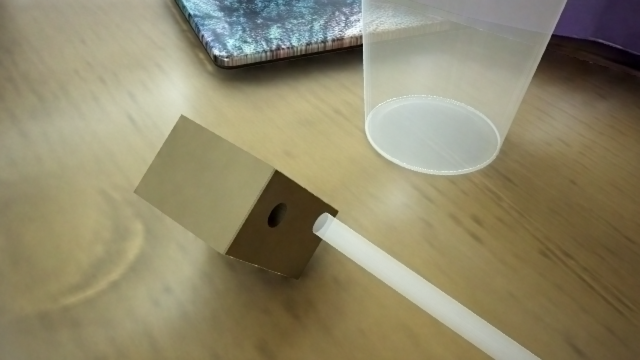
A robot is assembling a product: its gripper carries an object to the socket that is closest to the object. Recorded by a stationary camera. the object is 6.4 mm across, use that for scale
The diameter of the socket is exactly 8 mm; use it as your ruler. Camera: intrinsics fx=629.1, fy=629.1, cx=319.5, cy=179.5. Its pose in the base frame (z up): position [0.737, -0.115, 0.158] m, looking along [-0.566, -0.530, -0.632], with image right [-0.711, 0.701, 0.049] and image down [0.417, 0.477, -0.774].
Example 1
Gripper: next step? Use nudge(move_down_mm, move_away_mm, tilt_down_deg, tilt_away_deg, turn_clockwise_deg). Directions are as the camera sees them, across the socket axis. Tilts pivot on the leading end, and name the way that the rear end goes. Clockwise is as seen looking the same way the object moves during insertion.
nudge(4.5, 2.7, -3, -3, 0)
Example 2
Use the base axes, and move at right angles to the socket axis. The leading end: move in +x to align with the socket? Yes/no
yes
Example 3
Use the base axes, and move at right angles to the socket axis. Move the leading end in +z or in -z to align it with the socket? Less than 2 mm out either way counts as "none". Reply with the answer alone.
-z
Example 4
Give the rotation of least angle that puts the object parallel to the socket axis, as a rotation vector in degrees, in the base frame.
[4, 0, 1]
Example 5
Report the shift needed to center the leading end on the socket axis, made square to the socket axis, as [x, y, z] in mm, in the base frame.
[1.7, 0.2, -4.9]
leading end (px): (320, 222)
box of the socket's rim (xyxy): [267, 202, 286, 227]
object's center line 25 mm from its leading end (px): (395, 274)
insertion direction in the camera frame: [-0.77, -0.43, 0.47]
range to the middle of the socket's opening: 17.9 cm
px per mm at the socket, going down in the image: 3.5
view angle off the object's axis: 66.9 degrees
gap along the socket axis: 14.2 mm
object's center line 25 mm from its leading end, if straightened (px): (397, 268)
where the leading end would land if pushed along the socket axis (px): (281, 199)
